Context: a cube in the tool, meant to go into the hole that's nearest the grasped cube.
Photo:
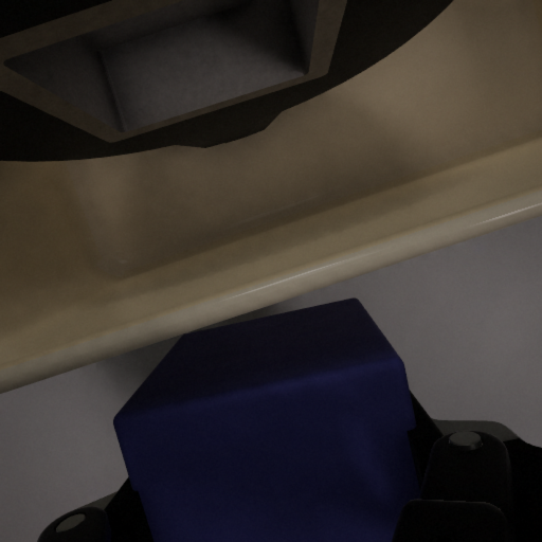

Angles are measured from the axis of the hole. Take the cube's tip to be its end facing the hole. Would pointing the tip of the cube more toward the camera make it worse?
Yes
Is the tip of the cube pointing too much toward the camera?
Yes
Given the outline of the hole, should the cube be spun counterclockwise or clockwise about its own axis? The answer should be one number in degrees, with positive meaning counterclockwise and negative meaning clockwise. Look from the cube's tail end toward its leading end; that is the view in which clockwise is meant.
-1
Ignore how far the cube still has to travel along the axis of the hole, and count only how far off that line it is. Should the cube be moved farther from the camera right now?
No
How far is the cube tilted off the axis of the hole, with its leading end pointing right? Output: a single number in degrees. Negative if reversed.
+3
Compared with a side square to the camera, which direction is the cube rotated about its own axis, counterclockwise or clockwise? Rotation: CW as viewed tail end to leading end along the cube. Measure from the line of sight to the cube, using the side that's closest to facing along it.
Counterclockwise
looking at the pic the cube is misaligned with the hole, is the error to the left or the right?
to the left
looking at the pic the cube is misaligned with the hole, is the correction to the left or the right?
to the right
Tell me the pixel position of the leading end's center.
x=262, y=342
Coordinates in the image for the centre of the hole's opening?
x=194, y=69
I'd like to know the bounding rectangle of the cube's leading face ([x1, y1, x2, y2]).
[108, 295, 404, 418]
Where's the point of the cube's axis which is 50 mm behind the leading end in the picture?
x=303, y=513
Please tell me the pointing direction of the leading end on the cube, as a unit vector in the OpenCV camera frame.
[-0.22, -0.97, -0.13]
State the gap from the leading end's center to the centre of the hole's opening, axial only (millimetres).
69.7 mm
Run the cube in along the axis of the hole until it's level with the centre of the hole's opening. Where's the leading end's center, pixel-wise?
x=182, y=78
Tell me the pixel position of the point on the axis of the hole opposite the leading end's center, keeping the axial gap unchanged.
x=275, y=341
